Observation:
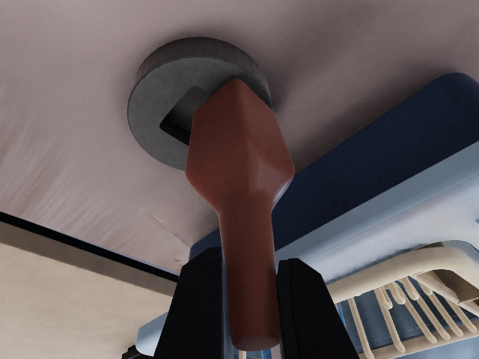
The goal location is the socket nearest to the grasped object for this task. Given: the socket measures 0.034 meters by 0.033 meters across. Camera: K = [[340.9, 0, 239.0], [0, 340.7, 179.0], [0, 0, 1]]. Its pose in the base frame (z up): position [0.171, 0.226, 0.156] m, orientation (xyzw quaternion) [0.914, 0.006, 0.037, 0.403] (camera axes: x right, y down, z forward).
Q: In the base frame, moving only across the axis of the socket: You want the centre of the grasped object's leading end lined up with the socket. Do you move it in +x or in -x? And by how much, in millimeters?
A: 16.4 mm -x

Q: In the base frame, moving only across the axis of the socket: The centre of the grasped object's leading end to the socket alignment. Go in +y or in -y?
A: -y

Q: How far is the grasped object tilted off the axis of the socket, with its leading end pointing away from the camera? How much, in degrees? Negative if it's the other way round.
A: +1.2

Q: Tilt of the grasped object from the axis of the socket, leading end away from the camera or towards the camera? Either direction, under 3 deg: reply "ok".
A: ok

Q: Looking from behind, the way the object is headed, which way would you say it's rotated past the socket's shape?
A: Clockwise.

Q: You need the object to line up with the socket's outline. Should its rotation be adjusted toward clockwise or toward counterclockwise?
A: It should be adjusted toward counterclockwise.

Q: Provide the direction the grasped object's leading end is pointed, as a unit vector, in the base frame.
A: [0.00, -0.02, -1.00]

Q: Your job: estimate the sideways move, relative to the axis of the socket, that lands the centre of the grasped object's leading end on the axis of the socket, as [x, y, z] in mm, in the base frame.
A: [-16.4, -7.0, 0.0]

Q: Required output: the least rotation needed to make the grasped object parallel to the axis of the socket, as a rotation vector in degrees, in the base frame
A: [1, 0, 0]

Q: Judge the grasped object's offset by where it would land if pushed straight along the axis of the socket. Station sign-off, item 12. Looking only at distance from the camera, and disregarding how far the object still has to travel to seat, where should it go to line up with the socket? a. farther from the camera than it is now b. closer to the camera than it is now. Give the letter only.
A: a
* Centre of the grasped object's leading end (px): [234, 116]
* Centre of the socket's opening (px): [201, 123]
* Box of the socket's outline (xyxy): [155, 82, 248, 157]
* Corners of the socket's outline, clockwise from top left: [193, 82], [248, 120], [208, 157], [155, 127]
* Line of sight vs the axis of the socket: 38.3 deg
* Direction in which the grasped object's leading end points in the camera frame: [-0.06, -0.72, 0.69]
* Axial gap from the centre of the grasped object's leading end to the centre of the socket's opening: 3.0 mm
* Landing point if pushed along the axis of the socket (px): [234, 112]
